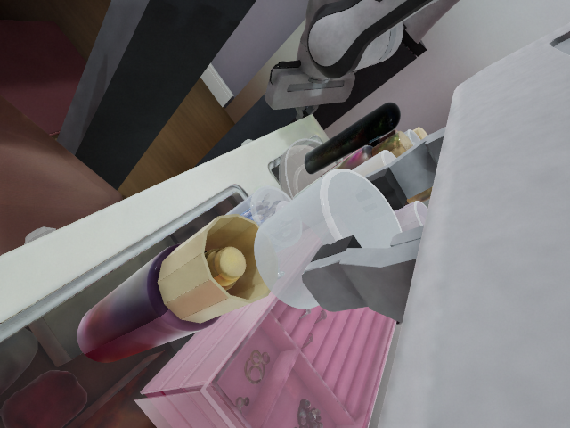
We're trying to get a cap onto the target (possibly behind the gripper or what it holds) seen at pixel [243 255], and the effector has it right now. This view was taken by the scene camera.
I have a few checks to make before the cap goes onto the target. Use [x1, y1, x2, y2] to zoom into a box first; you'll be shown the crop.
[130, 80, 460, 410]
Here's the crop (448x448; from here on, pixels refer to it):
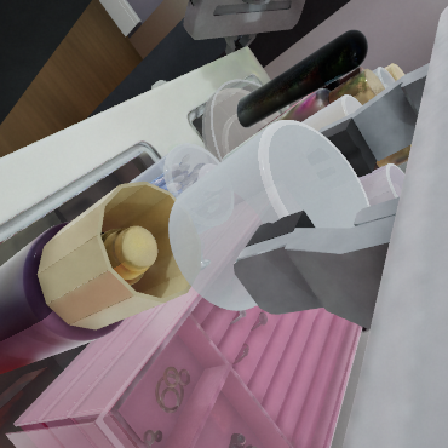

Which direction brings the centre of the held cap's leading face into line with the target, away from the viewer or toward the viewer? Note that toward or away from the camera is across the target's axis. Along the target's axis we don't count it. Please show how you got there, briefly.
Leading end at (225, 243), target at (154, 238)
Gap along the axis ≈ 8.2 mm
Pushed straight on, it lands at (210, 250)
Its miss has a component of 45.0 px away from the viewer
Scale that way ≈ 2.0 px/mm
Offset = 45.0 / 2.0 = 22.5 mm
=> toward

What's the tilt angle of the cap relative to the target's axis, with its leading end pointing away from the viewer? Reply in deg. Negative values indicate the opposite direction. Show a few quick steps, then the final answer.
Leading end at (225, 243)
30 mm back along its center line: (283, 209)
If it were straight, that would be at (289, 213)
The difference has a component of 3.2 px toward the viewer
At about 1.63 px/mm, that's 3.2 / 1.63 = 2.0 mm
Its rear end leans asin(2.0 / 30) = 4° that way, so its leading end points away from the viewer
=> +4

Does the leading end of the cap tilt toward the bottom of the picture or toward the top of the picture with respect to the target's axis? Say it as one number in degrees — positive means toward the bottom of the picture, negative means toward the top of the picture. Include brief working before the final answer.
Leading end at (225, 243)
30 mm back along its center line: (283, 209)
If it were straight, that would be at (289, 213)
The difference has a component of 5.7 px toward the top of the picture
At about 3.15 px/mm, that's 5.7 / 3.15 = 1.8 mm
Its rear end leans asin(1.8 / 30) = 3° that way, so its leading end points toward the bottom of the picture
=> +3

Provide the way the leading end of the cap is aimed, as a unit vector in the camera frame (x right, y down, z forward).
[-0.60, 0.45, 0.66]

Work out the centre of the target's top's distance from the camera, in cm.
14.8 cm

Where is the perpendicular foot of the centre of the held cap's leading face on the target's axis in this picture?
(168, 230)
